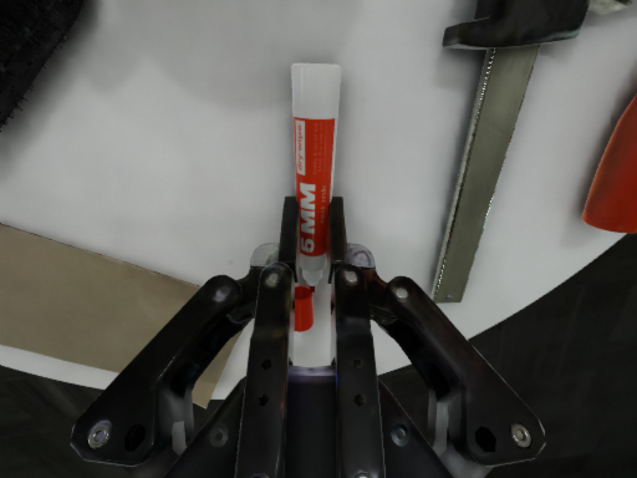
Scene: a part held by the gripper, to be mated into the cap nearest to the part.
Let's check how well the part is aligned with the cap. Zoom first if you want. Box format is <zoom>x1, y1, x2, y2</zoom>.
<zoom>240, 200, 370, 330</zoom>
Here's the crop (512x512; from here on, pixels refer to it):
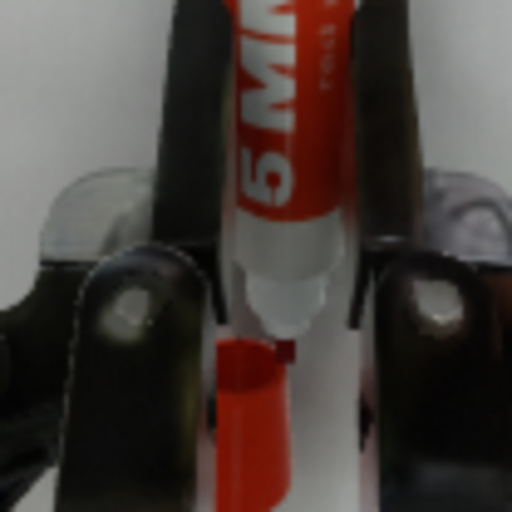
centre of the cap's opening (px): [238, 365]
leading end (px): [285, 355]
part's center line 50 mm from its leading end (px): [290, 62]
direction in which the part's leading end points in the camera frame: [-0.03, 0.84, 0.54]
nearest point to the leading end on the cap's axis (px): [238, 348]
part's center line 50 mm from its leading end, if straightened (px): [297, 47]
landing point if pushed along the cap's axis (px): [284, 373]

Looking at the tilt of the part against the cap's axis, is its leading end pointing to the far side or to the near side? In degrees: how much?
far side, 5°

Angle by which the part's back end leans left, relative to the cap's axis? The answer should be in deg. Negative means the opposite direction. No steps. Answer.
+1

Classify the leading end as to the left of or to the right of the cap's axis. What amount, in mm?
right, 7.1 mm

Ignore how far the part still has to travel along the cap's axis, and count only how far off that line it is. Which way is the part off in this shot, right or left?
It's off to the right.

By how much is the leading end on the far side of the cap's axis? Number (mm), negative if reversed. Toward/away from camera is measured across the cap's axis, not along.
-1.7
